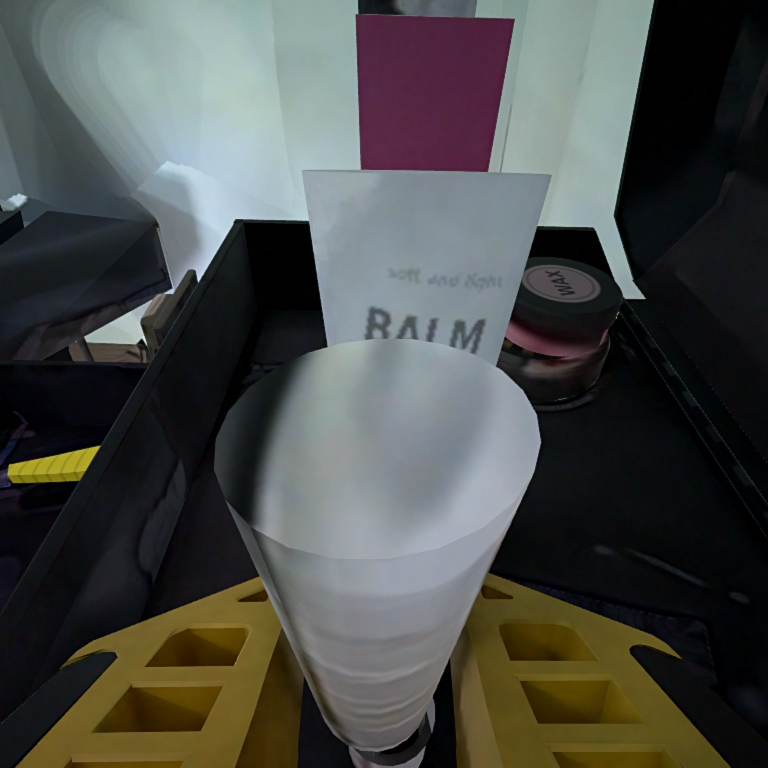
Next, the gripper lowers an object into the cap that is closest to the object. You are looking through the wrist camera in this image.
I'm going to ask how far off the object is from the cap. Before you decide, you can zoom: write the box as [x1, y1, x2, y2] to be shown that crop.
[260, 500, 520, 760]
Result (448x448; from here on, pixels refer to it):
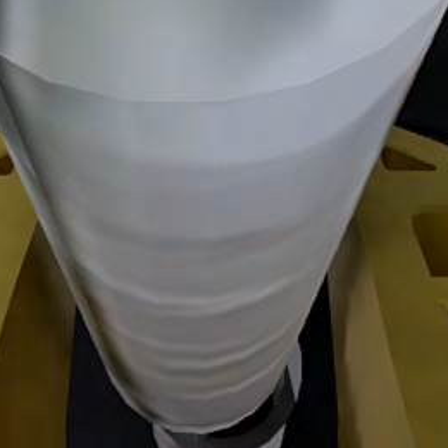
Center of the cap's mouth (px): [221, 360]
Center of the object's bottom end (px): [193, 367]
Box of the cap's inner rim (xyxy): [157, 292, 285, 436]
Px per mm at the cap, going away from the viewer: 7.8
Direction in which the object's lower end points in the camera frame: [-0.02, 0.72, 0.69]
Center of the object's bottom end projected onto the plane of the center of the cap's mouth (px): [193, 374]
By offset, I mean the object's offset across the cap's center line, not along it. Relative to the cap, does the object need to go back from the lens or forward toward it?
Back from the lens, 1.9 mm.
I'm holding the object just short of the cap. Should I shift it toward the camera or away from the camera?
I should shift it away from the camera.
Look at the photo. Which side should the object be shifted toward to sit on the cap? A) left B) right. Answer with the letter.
B
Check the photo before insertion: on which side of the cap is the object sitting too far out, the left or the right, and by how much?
The left, 3.9 mm
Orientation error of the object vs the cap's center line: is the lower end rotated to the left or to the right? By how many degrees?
0 degrees
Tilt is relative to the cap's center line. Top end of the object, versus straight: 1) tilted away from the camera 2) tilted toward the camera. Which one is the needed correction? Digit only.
1
